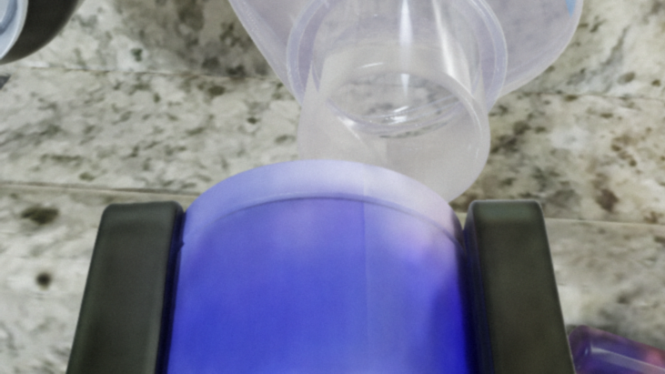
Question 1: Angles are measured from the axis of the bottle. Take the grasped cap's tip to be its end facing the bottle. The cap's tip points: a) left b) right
a

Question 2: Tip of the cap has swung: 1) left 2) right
1

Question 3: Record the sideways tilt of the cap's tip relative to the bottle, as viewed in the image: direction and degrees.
Left, 5.3°

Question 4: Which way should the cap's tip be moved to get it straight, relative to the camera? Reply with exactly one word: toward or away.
away

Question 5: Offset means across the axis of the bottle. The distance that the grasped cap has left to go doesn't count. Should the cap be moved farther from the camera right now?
Yes

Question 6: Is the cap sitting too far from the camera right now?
No

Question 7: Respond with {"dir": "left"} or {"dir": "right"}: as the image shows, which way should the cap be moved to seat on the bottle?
{"dir": "right"}
